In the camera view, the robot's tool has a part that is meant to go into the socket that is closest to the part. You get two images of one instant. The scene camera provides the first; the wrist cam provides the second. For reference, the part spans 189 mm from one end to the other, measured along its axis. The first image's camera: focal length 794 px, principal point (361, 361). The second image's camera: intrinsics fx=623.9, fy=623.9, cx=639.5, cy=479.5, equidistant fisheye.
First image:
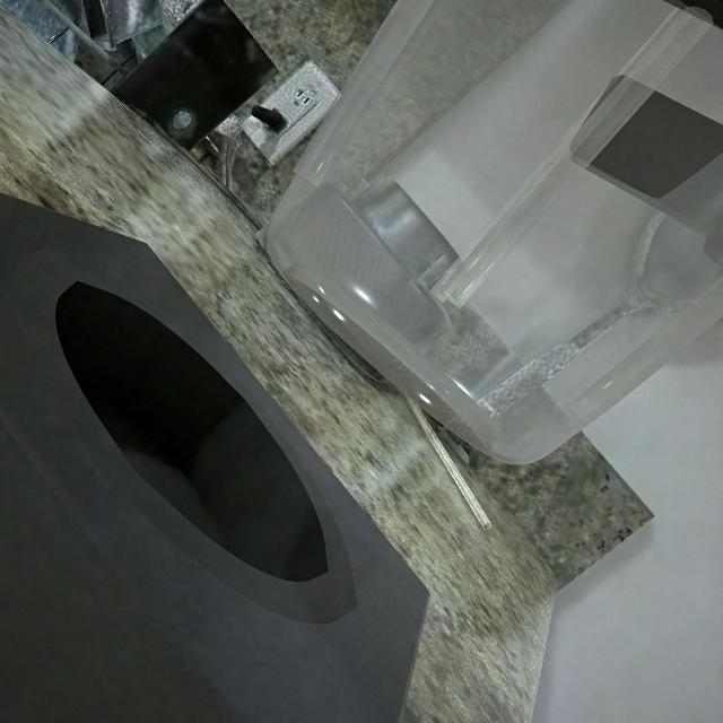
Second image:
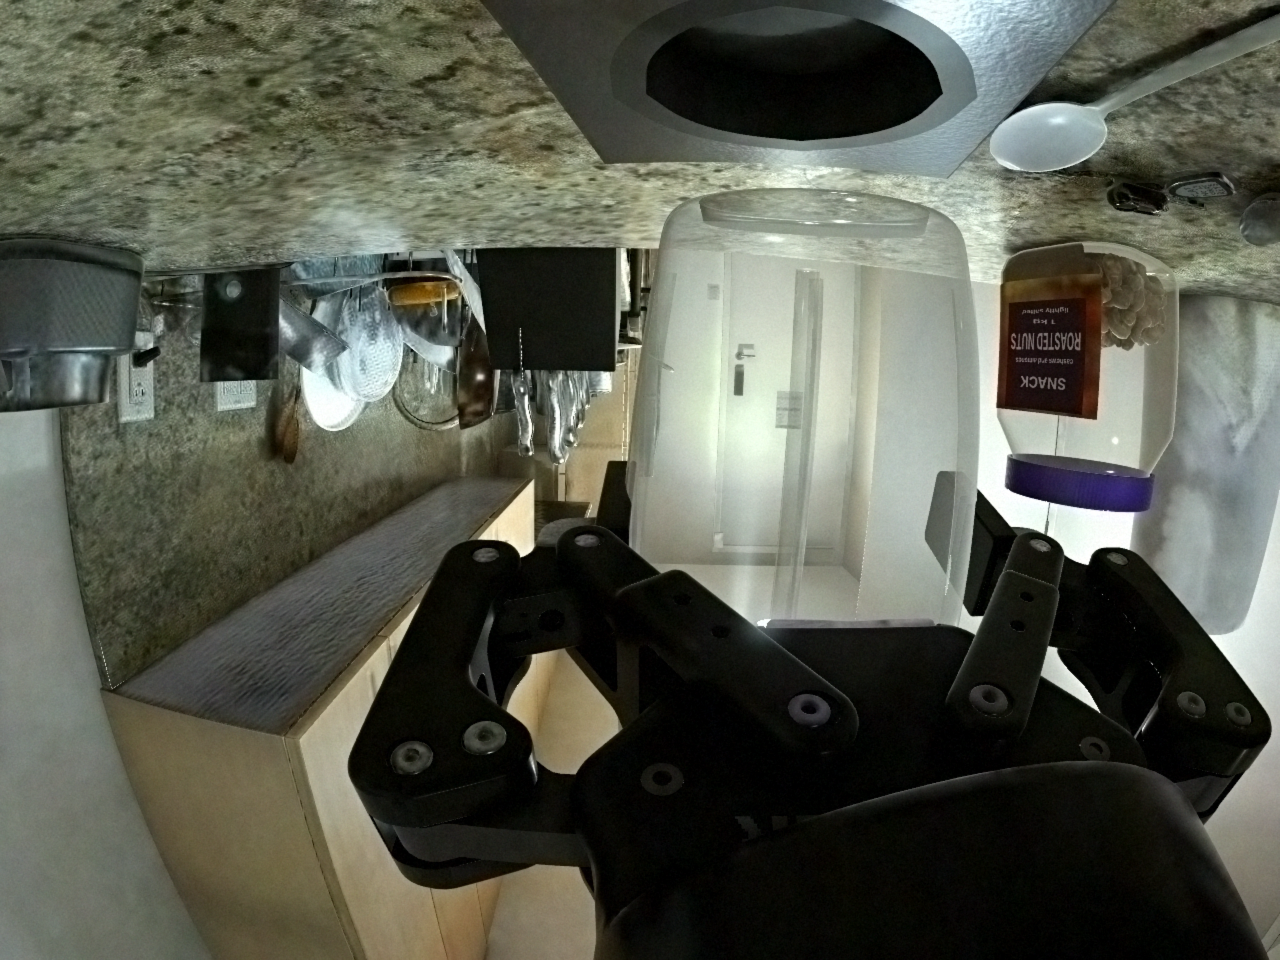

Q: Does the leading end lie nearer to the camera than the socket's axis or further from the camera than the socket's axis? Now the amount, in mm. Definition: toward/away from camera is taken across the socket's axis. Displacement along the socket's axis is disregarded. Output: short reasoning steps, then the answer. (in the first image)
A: The first image: leading end at (385, 360), socket at (203, 426)
The second image: leading end at (814, 206), socket at (792, 86)
Let g be the gap along the axis, d the offset away from the first image's camera, and s the offset downward in the first image
s ≈ 13.5 mm
In the first image it looks 34.1 mm out along the axis: 0.95 g + 0.31 d - 0.01 s = 34.1
In the second image it looks 4.5 mm across the axis (right is positive): -1.0 d - 0.06 s = 4.5
Solving: g = 37.8 mm, d = -5.3 mm
Final answer: Nearer, 5.3 mm
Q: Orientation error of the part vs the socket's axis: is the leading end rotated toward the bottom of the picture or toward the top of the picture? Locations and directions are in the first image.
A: Down
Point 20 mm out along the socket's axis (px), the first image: (276, 364)
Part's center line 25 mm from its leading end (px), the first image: (472, 261)
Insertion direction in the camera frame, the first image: [-0.76, 0.64, 0.12]
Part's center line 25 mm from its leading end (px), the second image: (811, 315)
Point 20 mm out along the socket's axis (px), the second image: (794, 155)
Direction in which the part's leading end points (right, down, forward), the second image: [0.00, -0.95, -0.30]
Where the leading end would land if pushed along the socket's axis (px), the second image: (810, 62)
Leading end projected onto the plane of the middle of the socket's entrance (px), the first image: (240, 483)
